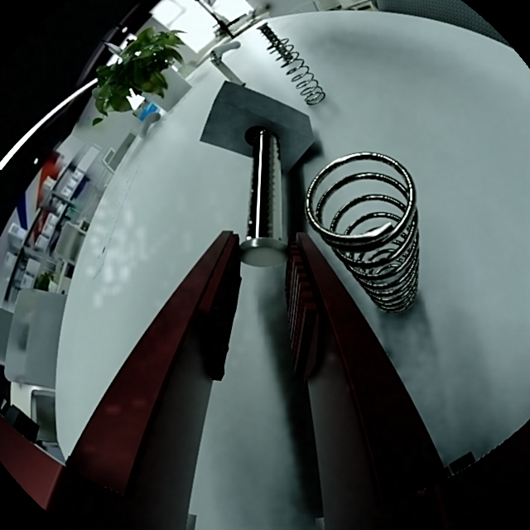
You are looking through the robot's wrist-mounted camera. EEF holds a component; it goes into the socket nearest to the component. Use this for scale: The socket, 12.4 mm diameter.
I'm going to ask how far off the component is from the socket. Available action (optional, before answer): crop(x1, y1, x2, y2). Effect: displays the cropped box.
crop(210, 100, 330, 220)
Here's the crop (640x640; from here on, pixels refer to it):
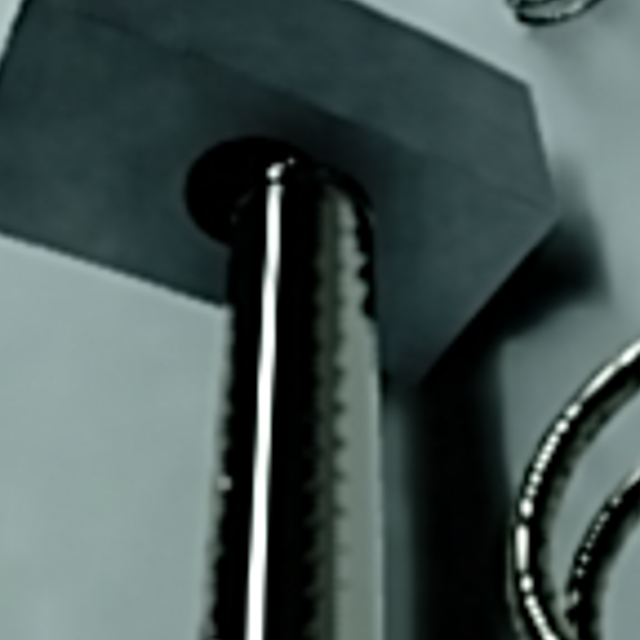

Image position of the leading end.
(302, 212)

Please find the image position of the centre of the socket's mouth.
(255, 195)

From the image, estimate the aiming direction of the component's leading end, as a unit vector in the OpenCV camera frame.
[0.02, -0.93, 0.37]

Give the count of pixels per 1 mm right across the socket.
11.5

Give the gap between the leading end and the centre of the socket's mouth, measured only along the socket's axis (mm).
2.5 mm

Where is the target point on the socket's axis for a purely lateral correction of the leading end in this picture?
(253, 211)

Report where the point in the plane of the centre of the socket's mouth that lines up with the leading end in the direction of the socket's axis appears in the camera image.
(303, 197)

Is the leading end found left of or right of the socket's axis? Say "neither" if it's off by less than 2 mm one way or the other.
Right

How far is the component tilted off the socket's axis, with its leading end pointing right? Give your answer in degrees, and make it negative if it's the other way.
-1

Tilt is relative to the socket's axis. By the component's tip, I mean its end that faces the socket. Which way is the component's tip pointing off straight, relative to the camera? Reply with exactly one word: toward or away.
toward

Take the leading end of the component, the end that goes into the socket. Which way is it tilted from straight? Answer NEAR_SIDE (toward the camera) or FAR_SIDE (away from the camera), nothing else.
NEAR_SIDE
